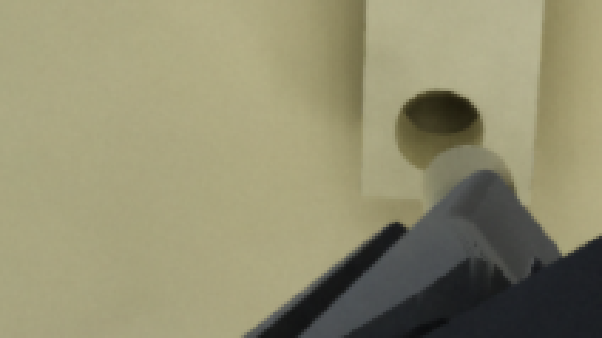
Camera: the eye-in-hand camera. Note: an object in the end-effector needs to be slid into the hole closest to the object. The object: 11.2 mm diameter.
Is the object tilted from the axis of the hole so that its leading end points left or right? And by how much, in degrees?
left, 6°
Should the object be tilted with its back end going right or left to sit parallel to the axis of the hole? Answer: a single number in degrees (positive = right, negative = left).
-6
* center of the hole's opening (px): [439, 132]
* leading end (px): [466, 185]
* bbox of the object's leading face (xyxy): [420, 144, 512, 226]
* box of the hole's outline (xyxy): [394, 90, 483, 173]
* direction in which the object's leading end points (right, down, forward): [-0.08, -0.44, 0.89]
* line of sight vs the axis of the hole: 20°
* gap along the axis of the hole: 19 mm
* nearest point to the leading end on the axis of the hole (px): [434, 185]
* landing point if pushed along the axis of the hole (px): [468, 132]
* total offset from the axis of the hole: 4 mm
